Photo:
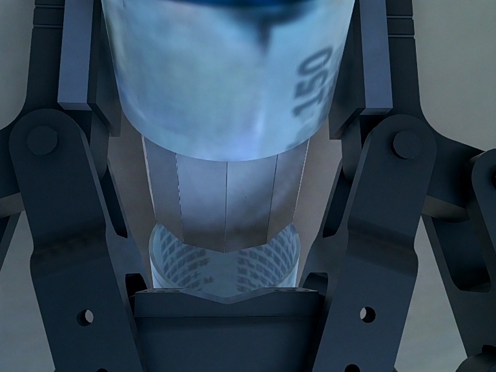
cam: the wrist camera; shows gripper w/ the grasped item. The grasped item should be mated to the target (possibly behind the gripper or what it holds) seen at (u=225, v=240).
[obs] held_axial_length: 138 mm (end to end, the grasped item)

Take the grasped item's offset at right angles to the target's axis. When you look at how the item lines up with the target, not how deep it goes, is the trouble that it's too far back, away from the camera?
No
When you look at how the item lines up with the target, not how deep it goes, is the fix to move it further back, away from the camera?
Yes
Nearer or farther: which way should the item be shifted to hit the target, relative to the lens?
Farther
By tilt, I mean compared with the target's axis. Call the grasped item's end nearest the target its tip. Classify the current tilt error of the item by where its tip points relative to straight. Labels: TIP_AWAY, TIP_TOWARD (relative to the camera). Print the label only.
TIP_AWAY
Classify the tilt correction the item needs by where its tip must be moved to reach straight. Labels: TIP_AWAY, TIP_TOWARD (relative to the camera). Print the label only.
TIP_TOWARD
